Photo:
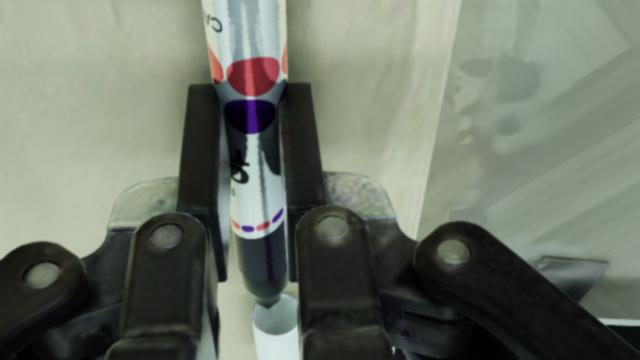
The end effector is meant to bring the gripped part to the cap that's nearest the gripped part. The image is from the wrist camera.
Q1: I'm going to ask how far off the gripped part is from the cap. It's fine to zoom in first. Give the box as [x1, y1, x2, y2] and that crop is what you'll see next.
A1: [180, 210, 330, 360]
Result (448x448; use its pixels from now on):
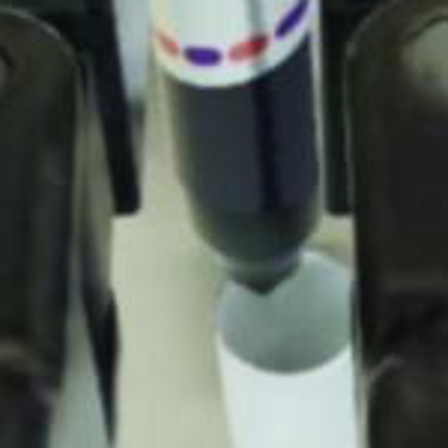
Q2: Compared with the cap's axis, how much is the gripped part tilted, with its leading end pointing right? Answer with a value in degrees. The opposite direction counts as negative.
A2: -1
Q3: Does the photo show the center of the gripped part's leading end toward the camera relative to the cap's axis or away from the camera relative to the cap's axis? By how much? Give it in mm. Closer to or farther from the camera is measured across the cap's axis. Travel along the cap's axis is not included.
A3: Away, 2.0 mm
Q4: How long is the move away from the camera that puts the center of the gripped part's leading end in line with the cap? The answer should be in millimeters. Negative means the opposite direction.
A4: -2.0
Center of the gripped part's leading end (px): [263, 289]
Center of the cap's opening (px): [288, 310]
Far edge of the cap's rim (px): [283, 249]
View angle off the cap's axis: 34°
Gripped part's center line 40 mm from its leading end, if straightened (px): [237, 14]
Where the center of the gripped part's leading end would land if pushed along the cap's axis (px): [263, 295]
